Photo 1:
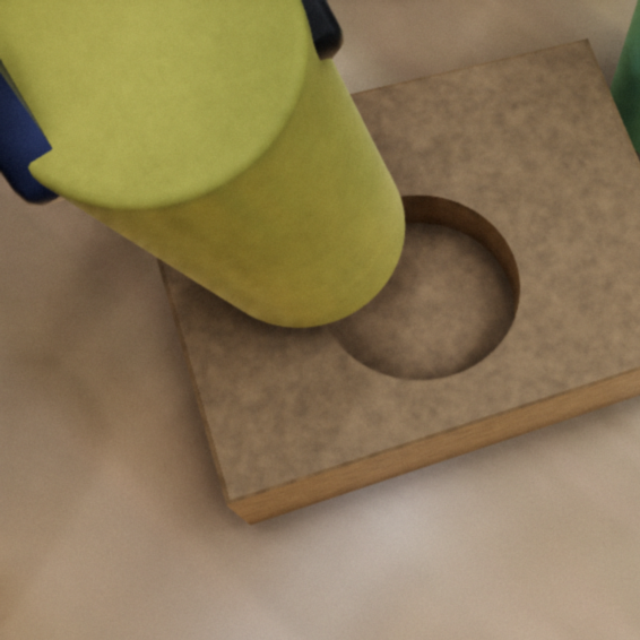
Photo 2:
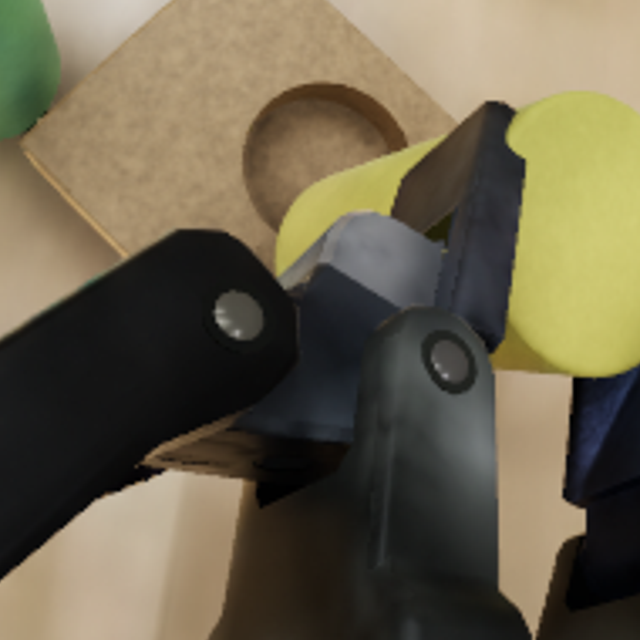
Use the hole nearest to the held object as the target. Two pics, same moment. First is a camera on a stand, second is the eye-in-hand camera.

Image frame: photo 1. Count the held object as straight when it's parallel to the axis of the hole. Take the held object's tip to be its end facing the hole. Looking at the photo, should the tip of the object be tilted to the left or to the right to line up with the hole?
To the left.
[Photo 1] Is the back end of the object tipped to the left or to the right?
left
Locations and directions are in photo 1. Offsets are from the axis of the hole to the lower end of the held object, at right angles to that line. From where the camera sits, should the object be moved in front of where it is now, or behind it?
in front
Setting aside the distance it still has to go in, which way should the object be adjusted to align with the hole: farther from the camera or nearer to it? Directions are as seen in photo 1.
Nearer
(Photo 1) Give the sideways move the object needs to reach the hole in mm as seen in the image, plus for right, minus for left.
+20.3 mm
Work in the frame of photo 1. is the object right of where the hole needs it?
no
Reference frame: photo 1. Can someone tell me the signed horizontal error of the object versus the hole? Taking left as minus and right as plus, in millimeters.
-20.3 mm
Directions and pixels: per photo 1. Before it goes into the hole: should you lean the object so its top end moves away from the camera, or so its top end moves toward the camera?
away
